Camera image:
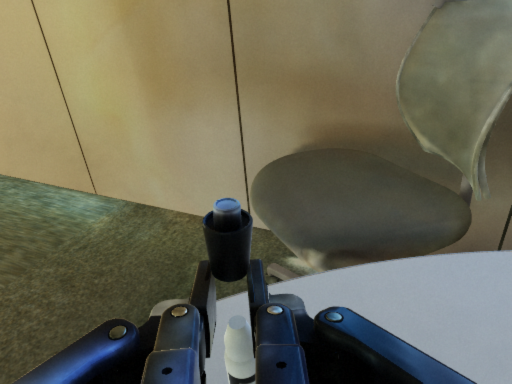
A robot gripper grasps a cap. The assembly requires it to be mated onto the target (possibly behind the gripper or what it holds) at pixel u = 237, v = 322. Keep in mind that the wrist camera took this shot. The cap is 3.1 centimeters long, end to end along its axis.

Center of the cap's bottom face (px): [230, 269]
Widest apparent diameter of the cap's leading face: 38 px
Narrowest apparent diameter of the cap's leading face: 25 px
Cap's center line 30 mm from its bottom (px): [226, 204]
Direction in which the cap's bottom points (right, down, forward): [0.01, 0.88, 0.47]
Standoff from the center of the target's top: 33 mm
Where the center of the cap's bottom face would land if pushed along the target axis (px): [238, 325]
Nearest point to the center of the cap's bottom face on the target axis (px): [228, 266]

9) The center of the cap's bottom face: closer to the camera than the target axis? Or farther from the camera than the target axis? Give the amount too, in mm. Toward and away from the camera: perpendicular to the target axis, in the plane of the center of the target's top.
Closer, 2 mm

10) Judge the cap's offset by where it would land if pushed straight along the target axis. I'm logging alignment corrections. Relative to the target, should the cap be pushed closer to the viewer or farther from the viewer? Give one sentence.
It should be pushed farther from the viewer.

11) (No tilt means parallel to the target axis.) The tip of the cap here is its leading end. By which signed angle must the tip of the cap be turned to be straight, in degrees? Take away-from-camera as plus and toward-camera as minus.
+2.1°

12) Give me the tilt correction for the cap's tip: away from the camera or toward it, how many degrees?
Away from the camera, 2.1°

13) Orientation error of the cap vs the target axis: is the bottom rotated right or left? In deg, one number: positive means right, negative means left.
-4.3

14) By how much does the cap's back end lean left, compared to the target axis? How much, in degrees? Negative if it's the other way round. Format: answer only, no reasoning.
-4.3
